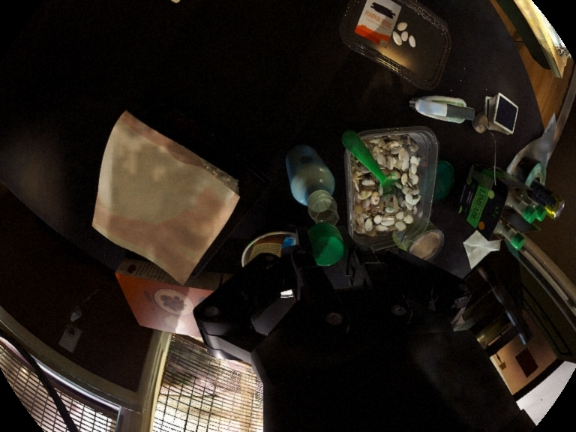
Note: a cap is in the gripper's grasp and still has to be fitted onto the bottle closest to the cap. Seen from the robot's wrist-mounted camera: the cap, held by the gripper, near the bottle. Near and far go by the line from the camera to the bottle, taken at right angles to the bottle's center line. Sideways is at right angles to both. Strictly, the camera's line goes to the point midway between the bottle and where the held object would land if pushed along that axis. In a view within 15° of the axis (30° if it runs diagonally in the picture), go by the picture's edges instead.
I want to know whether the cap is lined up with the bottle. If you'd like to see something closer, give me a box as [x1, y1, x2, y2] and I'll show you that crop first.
[260, 190, 360, 290]
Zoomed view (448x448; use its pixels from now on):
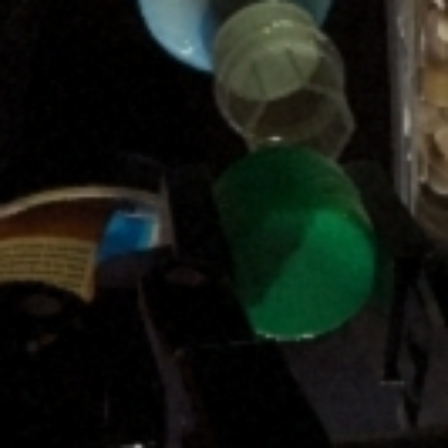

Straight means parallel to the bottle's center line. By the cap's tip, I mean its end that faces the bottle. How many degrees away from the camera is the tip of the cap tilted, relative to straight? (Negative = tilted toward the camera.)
7°

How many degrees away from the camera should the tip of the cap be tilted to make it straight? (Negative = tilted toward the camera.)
-7°

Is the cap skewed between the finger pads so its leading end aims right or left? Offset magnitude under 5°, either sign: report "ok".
ok

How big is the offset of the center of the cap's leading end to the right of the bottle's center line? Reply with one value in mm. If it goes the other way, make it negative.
-8.2

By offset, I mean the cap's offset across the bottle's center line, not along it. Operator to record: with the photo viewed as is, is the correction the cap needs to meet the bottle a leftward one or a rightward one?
Rightward
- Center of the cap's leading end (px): [279, 213]
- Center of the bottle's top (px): [300, 130]
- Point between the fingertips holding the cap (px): [266, 216]
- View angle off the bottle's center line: 35°
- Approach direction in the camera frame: [-0.07, -0.52, 0.85]
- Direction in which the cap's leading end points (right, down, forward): [-0.04, -0.41, 0.91]
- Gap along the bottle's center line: 21.4 mm
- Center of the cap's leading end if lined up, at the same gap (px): [328, 199]
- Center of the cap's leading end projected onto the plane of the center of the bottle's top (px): [255, 143]
